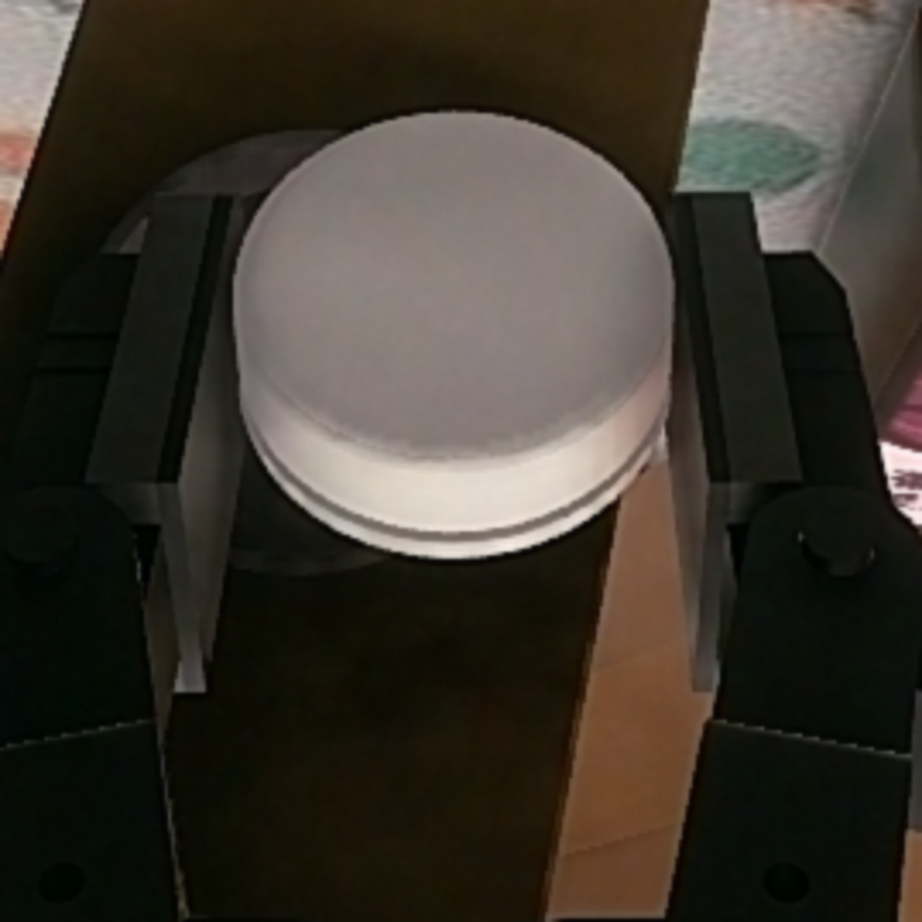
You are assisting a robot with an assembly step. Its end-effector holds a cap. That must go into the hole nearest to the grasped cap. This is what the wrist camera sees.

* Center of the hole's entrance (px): (307, 341)
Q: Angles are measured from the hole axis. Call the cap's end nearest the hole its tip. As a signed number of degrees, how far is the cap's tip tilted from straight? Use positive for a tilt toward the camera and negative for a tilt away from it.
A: +14°
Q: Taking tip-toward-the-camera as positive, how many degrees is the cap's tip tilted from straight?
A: 14 degrees
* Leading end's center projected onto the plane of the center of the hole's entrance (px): (457, 395)
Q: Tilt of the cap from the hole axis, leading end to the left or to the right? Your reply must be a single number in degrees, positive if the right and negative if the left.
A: -2
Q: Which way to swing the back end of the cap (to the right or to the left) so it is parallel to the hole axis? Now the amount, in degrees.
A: Left, 2°
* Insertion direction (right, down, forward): [-0.01, 0.43, 0.90]
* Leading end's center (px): (456, 368)
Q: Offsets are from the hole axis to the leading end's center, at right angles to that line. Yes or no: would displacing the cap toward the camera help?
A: No
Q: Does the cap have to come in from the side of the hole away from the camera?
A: No
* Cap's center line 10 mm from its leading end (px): (453, 300)
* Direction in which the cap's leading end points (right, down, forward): [0.00, 0.64, 0.77]
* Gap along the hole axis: 7.0 mm
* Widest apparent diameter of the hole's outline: 441 px
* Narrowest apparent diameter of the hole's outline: 407 px
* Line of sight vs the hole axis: 21°
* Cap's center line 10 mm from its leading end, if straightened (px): (454, 326)
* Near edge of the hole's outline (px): (333, 554)
